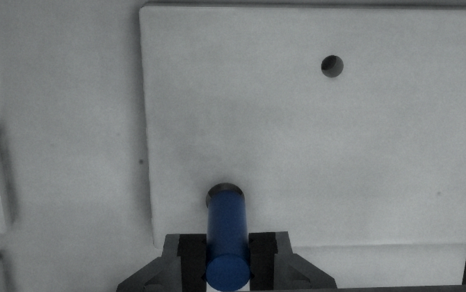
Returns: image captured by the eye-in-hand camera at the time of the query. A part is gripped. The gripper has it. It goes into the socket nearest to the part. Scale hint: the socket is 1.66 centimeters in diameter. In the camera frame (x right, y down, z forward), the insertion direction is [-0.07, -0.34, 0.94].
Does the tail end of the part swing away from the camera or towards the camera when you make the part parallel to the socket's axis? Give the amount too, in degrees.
towards, 0.4 degrees
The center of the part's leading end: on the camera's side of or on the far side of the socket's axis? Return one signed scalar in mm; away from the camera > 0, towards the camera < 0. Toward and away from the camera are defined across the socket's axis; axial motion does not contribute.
+1.8
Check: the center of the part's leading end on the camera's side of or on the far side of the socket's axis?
far side
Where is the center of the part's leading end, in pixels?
(226, 205)
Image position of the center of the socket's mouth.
(225, 200)
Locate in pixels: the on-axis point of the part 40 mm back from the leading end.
(227, 256)
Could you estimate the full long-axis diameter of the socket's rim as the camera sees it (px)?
39 px
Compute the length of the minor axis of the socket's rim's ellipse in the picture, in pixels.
35 px
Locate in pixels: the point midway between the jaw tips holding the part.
(227, 247)
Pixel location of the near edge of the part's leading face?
(226, 189)
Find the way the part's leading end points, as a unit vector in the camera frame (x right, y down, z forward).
[-0.07, -0.35, 0.93]
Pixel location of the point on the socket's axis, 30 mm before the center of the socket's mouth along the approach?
(225, 235)
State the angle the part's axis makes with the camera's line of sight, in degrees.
27.2 degrees
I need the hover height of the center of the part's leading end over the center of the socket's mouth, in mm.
1.4 mm
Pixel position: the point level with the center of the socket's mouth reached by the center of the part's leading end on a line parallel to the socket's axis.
(226, 204)
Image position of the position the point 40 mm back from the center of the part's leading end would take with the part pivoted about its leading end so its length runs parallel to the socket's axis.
(227, 256)
